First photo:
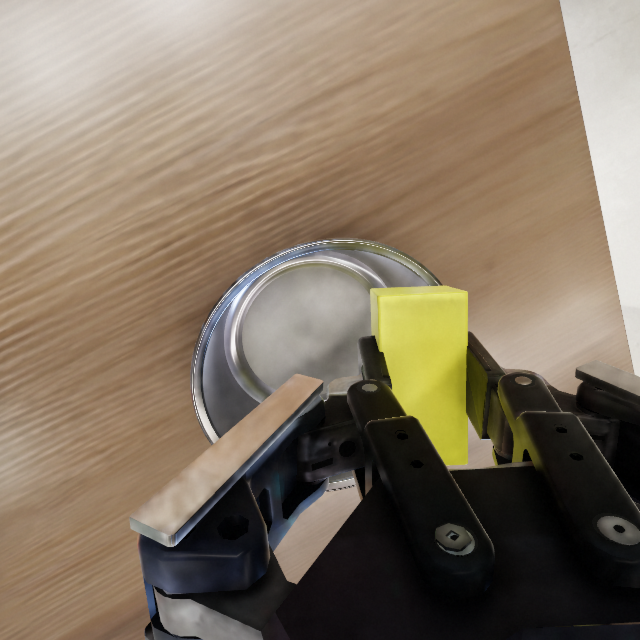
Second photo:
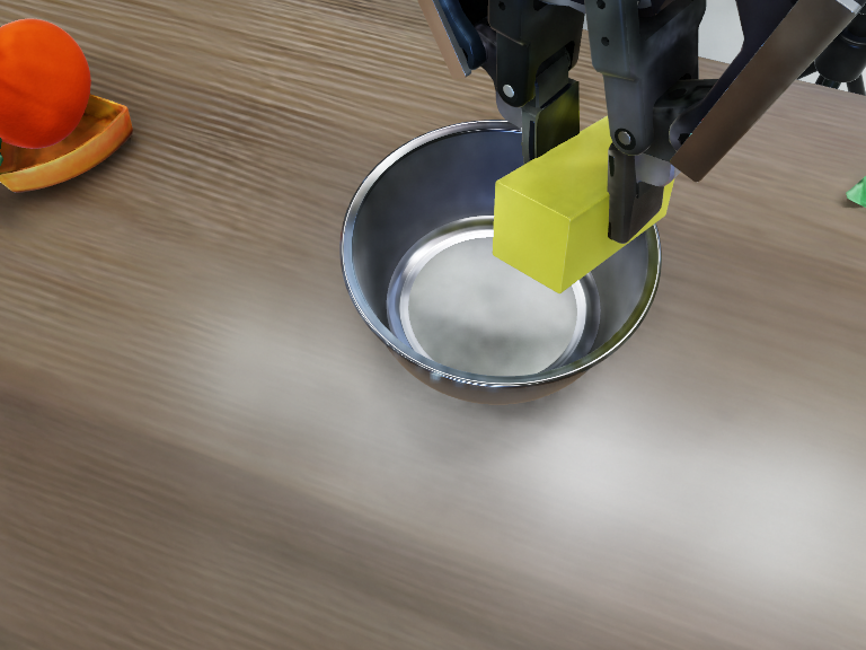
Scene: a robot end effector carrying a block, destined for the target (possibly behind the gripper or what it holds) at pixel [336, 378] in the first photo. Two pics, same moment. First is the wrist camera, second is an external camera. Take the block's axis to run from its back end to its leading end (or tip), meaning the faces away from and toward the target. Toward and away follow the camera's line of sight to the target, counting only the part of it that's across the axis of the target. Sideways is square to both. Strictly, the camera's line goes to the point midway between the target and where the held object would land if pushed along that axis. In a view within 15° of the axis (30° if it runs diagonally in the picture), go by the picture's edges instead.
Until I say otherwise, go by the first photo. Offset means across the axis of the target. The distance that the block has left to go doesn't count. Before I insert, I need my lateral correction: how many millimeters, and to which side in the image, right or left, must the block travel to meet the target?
27.9 mm, left
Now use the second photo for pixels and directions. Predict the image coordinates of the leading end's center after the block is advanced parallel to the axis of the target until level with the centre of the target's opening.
[574, 261]
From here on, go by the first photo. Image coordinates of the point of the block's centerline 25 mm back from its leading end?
[422, 380]
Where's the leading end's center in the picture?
[409, 362]
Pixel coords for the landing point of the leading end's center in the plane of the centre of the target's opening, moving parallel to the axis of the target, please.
[394, 346]
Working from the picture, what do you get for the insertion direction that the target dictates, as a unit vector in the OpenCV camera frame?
[-0.22, -0.35, 0.91]
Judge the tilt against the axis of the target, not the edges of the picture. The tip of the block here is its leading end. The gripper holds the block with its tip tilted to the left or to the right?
The tip is tilted to the right.
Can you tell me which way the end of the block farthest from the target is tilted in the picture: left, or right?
Left
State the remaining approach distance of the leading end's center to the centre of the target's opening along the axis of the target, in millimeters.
15.5 mm
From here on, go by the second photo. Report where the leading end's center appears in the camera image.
[581, 235]
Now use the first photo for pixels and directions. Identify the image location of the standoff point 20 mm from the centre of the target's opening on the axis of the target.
[349, 402]
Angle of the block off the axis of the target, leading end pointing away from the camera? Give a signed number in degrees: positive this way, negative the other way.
17
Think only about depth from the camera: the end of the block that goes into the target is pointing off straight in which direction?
Away from the camera
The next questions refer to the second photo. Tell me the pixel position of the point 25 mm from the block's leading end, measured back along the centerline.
[590, 172]
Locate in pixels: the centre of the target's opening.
[500, 239]
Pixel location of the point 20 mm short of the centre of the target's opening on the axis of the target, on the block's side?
[503, 205]
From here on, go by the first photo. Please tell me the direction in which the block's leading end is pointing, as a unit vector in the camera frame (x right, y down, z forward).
[0.01, -0.16, 0.99]
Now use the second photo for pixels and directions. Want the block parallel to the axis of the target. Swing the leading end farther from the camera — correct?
yes
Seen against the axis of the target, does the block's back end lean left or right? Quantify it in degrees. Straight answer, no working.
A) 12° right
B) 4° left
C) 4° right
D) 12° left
B
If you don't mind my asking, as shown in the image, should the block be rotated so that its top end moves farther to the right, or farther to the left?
Its top end should move 4° farther to the right.
